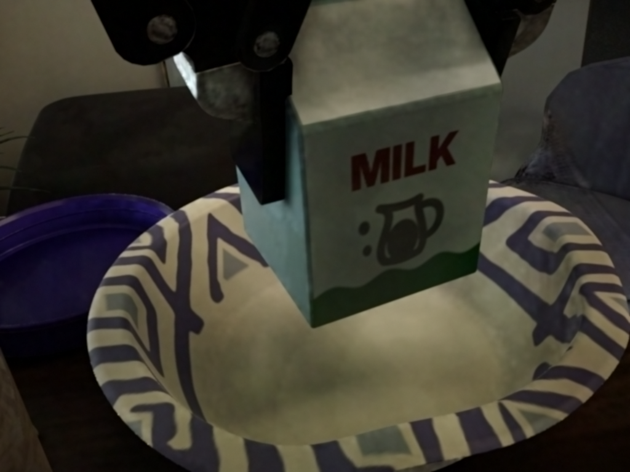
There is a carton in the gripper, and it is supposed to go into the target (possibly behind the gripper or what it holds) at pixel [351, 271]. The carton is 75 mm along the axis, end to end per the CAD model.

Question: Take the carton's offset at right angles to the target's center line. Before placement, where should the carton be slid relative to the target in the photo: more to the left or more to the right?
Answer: It should be slid more to the left.
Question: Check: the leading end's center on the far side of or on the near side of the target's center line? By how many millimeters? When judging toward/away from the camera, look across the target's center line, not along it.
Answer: 2 mm to the far side
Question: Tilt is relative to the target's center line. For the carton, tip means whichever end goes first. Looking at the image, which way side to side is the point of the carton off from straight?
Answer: Left
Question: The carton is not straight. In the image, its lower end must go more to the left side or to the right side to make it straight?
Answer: right
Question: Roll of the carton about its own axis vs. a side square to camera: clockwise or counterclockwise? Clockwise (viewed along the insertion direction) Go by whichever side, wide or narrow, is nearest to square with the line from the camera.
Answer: counterclockwise
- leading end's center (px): (355, 253)
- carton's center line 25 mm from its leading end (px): (354, 178)
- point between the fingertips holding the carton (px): (355, 159)
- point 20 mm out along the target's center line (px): (347, 211)
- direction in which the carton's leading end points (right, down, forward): [0.04, 0.82, 0.57]
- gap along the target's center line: 5 mm
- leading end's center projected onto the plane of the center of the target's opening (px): (355, 266)
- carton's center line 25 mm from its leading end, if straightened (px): (350, 176)
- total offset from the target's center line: 3 mm
